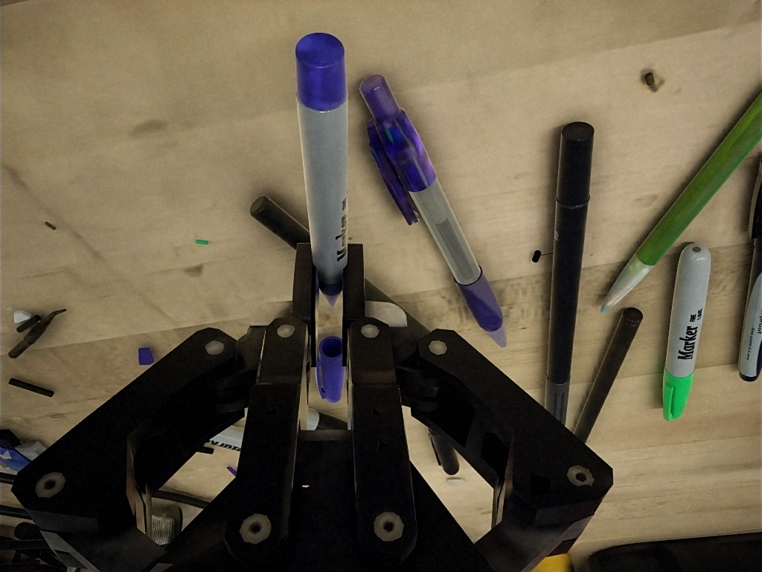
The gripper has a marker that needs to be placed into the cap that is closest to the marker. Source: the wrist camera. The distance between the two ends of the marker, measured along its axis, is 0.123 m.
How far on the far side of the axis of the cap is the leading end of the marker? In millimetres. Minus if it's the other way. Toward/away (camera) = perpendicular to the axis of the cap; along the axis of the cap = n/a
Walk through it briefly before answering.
Leading end at (332, 306), cap at (332, 347)
Gap along the axis ≈ 35.4 mm
Pushed straight in, it lands at (333, 351)
Its miss has a component of 3.8 px closer to the camera
Scale that way ≈ 2.03 px/mm
Offset = 3.8 / 2.03 = 1.9 mm
Final answer: -1.9

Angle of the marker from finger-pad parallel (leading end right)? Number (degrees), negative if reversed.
1

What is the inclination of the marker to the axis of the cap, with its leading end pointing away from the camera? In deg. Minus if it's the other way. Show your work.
If it were straight, the marker would be seen about 33° from end-on
It's seen about 23° from end-on
Its tail end leans 33 - 23 = 10° closer to the camera, so its leading end points farther from the camera
Final answer: 10

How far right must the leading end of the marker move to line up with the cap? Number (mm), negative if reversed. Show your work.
Leading end at (332, 306), cap at (332, 347)
Gap along the axis ≈ 35.4 mm
Pushed straight in, it lands at (333, 351)
Its miss has a component of 0.7 px right
Scale that way ≈ 2.32 px/mm
Offset = 0.7 / 2.32 = 0.3 mm
Final answer: -0.3
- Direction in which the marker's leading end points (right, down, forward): [-0.06, 0.42, 0.90]
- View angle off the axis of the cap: 29°
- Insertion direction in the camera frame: [-0.06, 0.58, 0.81]
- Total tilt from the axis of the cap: 10°
